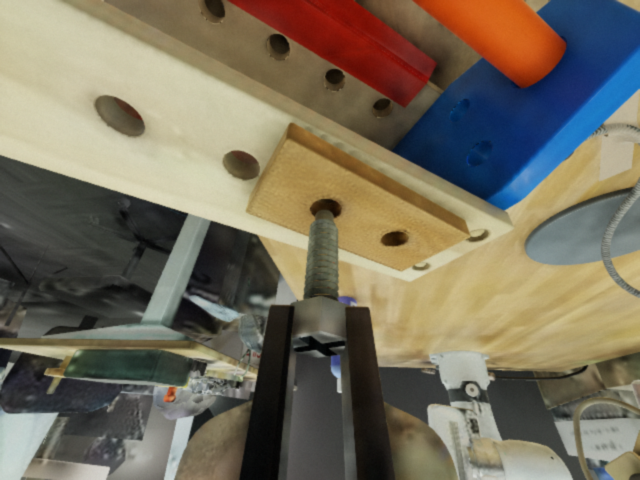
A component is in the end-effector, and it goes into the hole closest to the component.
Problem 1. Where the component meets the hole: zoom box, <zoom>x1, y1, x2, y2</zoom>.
<zoom>220, 160, 390, 330</zoom>
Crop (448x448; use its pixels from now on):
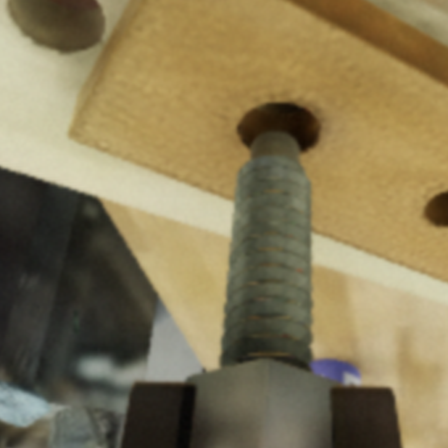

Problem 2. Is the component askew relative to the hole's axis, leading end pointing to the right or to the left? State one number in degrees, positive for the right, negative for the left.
0

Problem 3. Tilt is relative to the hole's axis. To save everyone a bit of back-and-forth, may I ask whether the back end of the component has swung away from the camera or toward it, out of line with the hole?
Toward

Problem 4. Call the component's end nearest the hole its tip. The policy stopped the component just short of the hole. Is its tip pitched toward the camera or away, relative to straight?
Its tip is pitched away from the camera.

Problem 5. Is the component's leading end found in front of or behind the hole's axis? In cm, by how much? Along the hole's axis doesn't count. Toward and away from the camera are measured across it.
Behind, 0.18 cm

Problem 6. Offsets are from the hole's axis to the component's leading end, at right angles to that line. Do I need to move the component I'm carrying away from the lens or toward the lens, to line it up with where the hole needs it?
I need to move it toward the lens.
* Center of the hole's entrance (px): (280, 131)
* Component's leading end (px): (275, 147)
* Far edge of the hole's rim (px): (278, 157)
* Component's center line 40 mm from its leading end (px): (265, 391)
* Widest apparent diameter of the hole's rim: 81 px
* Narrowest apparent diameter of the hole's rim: 53 px
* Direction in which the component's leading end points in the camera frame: [0.04, -0.75, 0.66]
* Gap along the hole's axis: 0.15 cm
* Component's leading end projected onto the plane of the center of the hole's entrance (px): (275, 139)
